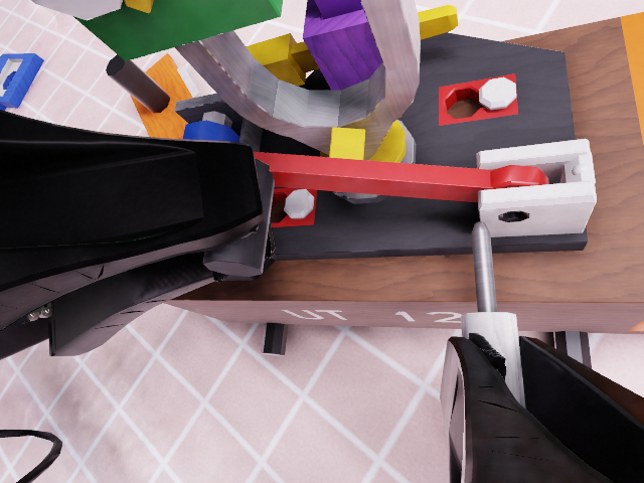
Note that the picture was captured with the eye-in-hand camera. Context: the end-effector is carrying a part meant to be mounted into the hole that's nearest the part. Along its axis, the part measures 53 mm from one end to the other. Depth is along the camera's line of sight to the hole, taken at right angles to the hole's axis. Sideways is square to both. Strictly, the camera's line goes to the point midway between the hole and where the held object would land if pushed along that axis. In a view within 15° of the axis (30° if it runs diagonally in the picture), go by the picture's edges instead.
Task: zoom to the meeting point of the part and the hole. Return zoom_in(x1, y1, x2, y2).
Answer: zoom_in(410, 180, 540, 310)
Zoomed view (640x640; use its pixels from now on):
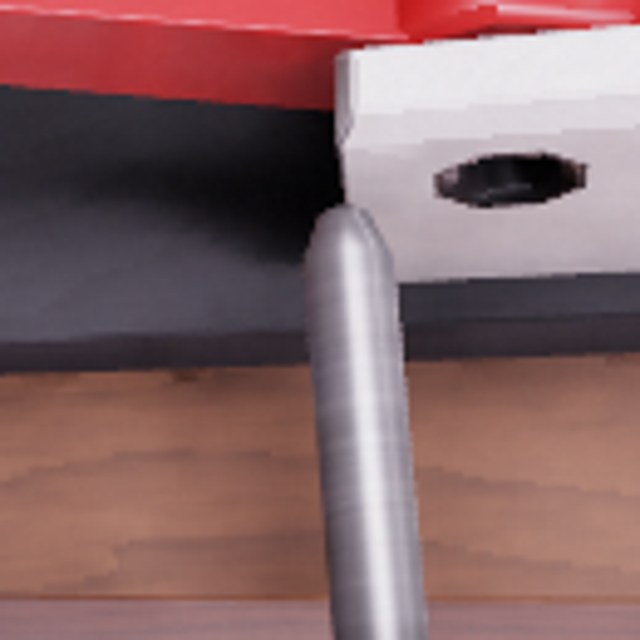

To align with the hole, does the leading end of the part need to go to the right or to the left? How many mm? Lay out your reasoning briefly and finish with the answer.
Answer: Leading end at [343, 210], hole at [509, 179]
Gap along the axis ≈ 1.4 mm
Pushed straight in, it lands at [342, 188]
Its miss has a component of 167.4 px to the left
Scale that way ≈ 18.56 px/mm
Offset = 167.4 / 18.56 = 9.0 mm
So: 9.0 mm right

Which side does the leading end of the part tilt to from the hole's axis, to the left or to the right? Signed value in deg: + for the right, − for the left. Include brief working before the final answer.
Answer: Leading end at [343, 210]
20 mm back along its center line: [372, 551]
If it were straight, that would be at [355, 546]
The difference has a component of 16.4 px to the right
At about 19.08 px/mm, that's 16.4 / 19.08 = 0.9 mm
Its tail end leans asin(0.9 / 20) = 3° that way, so its leading end points to the left
So: -3
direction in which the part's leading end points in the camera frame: [0.02, -0.96, 0.27]
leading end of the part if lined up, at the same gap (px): [510, 202]
